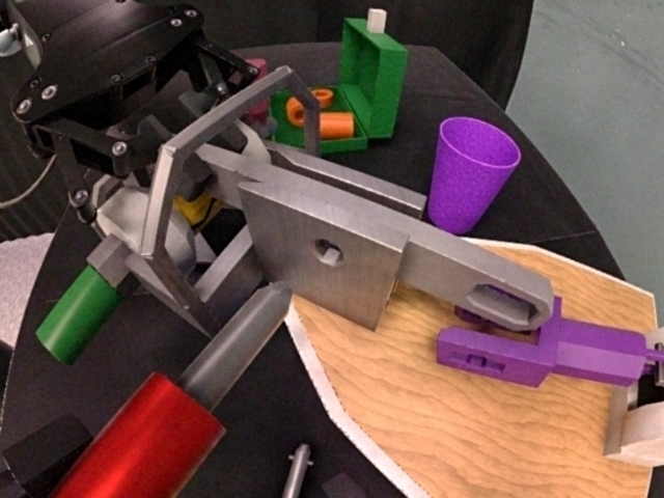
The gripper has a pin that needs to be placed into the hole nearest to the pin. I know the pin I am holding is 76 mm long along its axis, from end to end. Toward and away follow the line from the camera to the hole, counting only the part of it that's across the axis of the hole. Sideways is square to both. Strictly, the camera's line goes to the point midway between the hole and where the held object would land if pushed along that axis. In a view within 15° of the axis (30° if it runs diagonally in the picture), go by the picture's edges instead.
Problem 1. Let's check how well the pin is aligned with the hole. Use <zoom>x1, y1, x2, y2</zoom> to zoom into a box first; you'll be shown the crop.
<zoom>180, 170, 440, 430</zoom>
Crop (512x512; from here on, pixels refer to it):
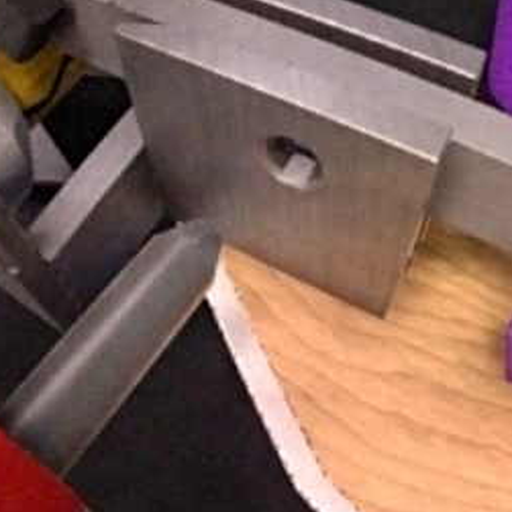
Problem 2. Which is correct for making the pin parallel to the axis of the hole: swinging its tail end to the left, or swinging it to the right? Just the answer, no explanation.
right
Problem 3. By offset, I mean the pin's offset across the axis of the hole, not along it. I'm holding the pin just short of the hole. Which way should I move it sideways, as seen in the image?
Right.
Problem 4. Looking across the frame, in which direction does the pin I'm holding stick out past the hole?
To the left.
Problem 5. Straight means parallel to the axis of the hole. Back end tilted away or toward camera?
toward
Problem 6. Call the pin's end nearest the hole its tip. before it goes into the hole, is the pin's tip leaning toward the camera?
no
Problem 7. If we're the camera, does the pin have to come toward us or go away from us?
away from us
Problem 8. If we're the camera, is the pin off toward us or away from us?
toward us
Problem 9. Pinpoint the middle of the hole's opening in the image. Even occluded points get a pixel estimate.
(291, 163)
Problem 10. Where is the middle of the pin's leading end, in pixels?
(207, 231)
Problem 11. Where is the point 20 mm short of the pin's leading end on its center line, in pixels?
(101, 357)
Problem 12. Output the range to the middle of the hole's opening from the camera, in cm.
8.9 cm
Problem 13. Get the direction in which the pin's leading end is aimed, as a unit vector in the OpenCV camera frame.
[0.46, -0.57, 0.68]
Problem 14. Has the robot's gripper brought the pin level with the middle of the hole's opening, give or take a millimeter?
no
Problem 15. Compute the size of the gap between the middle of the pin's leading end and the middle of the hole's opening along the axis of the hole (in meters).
0.019
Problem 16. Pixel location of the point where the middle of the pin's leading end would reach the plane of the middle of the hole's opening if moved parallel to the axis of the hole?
(286, 119)
